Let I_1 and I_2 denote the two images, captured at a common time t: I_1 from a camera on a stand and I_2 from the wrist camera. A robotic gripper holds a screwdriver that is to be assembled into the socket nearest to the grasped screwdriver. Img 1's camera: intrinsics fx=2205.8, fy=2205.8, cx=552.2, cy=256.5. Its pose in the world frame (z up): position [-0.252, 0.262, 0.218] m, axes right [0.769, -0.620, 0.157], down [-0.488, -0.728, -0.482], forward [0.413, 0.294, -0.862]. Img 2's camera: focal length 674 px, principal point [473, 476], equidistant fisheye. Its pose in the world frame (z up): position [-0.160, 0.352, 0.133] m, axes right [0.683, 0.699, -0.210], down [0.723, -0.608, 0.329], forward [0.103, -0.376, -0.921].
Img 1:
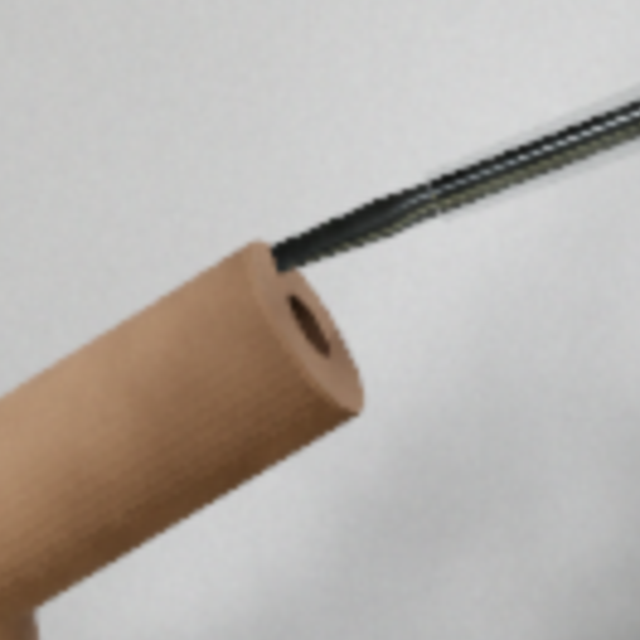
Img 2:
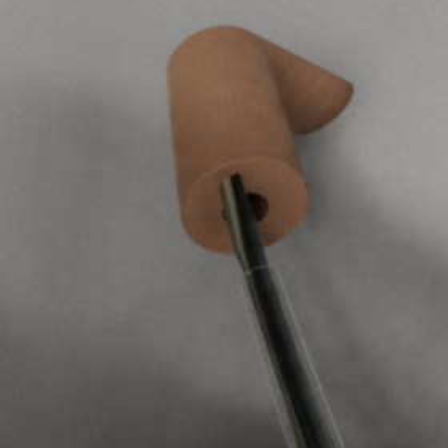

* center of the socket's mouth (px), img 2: [245, 210]
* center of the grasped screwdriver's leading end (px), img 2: [228, 178]
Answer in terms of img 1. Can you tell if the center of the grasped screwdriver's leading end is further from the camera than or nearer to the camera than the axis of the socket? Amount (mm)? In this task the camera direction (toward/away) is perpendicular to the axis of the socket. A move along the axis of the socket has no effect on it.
nearer, 5 mm
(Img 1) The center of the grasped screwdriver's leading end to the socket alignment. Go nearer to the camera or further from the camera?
further
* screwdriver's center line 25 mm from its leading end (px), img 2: [289, 368]
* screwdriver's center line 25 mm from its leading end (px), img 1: [566, 146]
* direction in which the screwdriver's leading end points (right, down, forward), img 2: [-0.36, -0.93, 0.05]
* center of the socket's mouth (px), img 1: [309, 325]
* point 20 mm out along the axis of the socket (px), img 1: [516, 199]
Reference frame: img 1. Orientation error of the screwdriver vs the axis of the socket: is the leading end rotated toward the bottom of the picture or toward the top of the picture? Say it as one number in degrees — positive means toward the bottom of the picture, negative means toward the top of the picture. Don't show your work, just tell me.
-10
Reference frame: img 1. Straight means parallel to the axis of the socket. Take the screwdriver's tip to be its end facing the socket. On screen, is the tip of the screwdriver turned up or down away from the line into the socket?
up
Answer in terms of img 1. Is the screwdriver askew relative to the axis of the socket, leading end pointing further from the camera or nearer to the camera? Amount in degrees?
nearer, 11°
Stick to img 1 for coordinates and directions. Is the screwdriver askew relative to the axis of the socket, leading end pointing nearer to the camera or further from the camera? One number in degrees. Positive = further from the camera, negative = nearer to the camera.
-11
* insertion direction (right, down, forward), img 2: [-0.34, -0.89, 0.30]
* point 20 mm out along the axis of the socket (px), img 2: [274, 334]
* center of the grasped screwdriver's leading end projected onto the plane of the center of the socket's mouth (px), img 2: [226, 170]
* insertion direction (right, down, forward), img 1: [-0.85, 0.51, 0.14]
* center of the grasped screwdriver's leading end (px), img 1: [273, 260]
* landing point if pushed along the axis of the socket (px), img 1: [257, 270]
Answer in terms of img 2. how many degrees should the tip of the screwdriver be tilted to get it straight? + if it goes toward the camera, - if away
-14°
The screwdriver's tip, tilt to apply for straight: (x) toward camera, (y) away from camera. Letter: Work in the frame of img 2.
y
